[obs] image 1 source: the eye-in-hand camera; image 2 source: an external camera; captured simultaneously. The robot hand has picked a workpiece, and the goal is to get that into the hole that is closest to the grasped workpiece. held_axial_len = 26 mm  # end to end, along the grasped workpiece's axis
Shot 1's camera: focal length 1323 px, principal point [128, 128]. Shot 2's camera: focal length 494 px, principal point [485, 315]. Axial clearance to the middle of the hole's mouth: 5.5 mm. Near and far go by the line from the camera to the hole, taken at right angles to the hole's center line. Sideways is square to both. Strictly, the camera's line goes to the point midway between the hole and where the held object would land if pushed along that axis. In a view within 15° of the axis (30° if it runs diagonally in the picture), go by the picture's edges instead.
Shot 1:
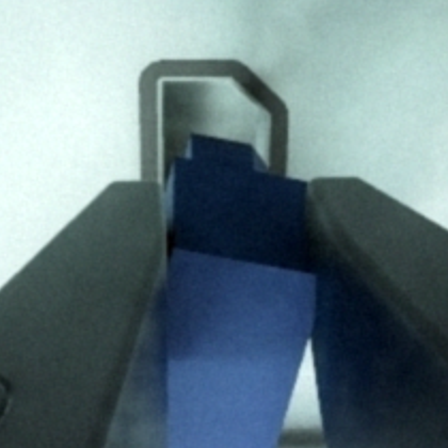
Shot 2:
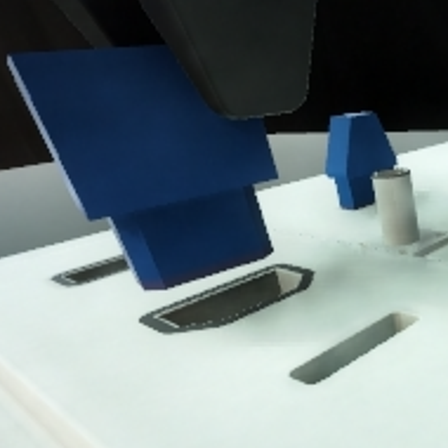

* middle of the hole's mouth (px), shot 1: [213, 167]
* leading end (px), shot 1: [212, 215]
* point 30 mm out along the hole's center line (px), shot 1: [225, 330]
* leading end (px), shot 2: [209, 266]
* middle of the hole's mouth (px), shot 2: [240, 295]
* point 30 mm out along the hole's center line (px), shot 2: [162, 65]
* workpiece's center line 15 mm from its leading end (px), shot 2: [166, 153]
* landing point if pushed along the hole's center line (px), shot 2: [222, 302]
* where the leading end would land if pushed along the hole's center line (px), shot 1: [211, 190]

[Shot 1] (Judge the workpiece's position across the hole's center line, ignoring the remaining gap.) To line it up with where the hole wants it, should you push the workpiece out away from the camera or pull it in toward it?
Pull in

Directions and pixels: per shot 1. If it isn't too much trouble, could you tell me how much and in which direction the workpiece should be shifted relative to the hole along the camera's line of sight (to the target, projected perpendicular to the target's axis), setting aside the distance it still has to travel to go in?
2.6 mm toward the camera

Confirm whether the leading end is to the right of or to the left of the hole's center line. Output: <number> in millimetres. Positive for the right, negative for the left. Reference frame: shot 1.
-0.4

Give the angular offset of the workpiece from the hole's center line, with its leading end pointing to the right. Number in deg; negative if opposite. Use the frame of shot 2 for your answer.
+1
